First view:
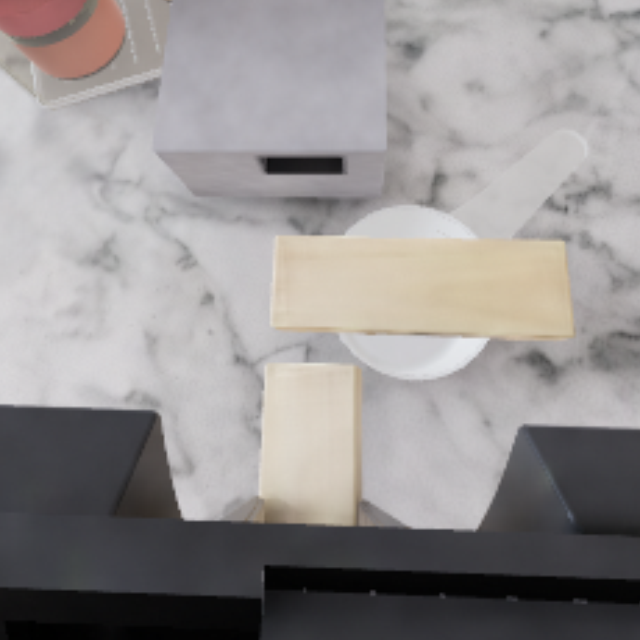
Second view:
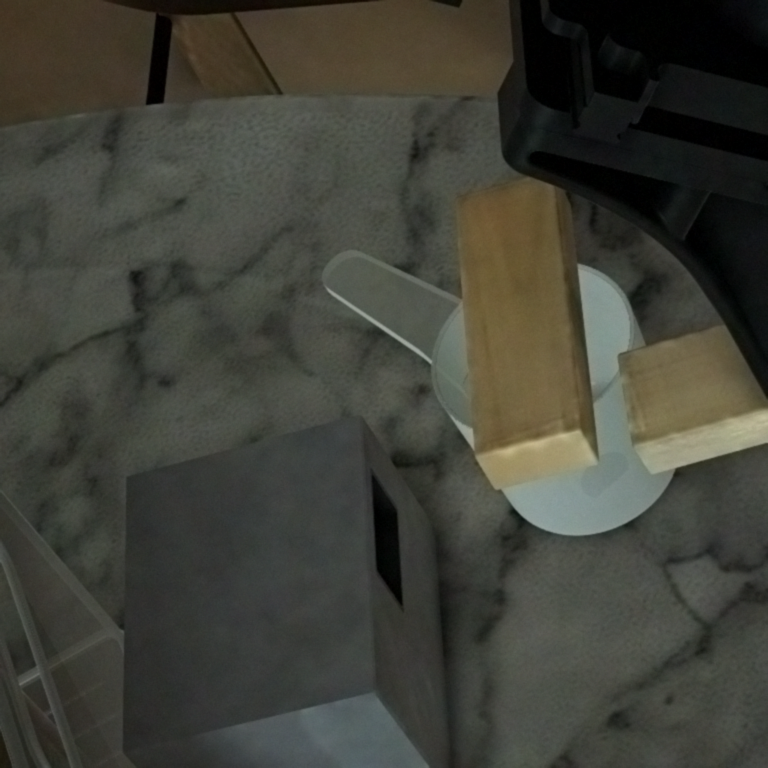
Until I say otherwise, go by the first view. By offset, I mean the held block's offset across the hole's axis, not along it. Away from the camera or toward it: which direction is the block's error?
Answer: Toward the camera.
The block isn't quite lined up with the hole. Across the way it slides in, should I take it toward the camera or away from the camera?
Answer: away
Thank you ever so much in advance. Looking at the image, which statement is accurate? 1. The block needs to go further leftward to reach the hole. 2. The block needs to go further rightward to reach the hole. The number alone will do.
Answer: 1
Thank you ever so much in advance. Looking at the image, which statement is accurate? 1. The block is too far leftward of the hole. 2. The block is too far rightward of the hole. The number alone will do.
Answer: 2
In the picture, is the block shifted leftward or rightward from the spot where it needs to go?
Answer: It's shifted rightward.
